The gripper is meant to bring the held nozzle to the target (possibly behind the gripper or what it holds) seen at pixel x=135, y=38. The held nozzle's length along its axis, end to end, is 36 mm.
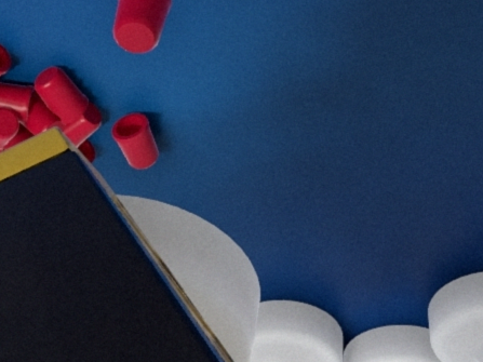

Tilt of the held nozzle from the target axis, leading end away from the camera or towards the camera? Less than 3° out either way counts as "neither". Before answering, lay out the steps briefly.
If it were straight, the held nozzle would be seen about 53° from end-on
It's seen about 54° from end-on
Its rear end leans 54 - 53 = 1° away from the camera, so its leading end points towards the camera
So: neither
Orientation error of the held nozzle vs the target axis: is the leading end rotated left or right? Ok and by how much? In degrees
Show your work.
Leading end at [136, 279]
10 mm back along its center line: [120, 343]
If it were straight, that would be at [124, 343]
The difference has a component of 3.7 px left
At about 8.17 px/mm, that's 3.7 / 8.17 = 0.5 mm
Its rear end leans asin(0.5 / 10) = 3° that way, so its leading end points right
So: right, 3°
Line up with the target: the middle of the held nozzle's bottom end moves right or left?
left
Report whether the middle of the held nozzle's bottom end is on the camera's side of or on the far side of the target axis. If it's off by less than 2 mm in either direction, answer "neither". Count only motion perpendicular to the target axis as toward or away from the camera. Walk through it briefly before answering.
Leading end at [136, 279], target at [135, 38]
Gap along the axis ≈ 38.0 mm
Pushed straight on, it lands at [172, 89]
Its miss has a component of 41.5 px away from the camera
Scale that way ≈ 5.07 px/mm
Offset = 41.5 / 5.07 = 8.2 mm
So: far side
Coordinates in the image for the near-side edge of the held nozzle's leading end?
[157, 199]
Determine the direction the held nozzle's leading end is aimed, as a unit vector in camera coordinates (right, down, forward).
[0.19, -0.74, 0.65]
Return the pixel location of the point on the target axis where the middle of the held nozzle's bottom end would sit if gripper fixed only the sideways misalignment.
[88, 227]
